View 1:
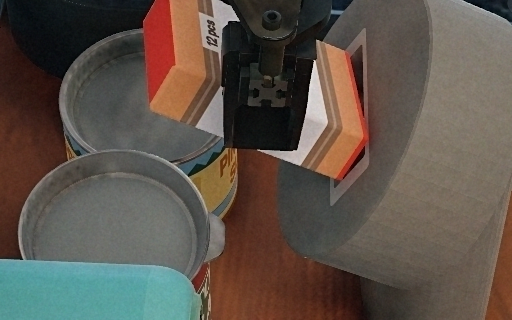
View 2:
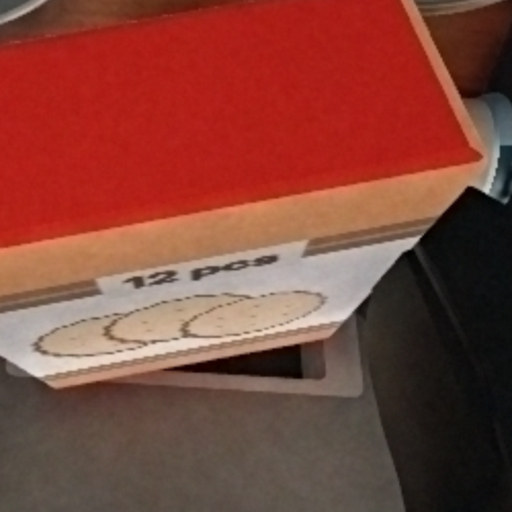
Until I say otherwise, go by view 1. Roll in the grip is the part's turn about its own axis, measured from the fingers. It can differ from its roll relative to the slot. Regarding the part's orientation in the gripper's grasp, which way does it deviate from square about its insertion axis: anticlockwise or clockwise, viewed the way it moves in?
Anticlockwise
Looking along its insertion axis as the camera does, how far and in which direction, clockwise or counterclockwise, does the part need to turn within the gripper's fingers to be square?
It needs to turn 8° clockwise in the fingers.
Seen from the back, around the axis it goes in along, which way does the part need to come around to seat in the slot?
Clockwise
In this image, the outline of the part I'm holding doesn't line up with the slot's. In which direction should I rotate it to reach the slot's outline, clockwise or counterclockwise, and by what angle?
Clockwise, 14°.
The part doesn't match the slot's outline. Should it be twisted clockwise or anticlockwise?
clockwise
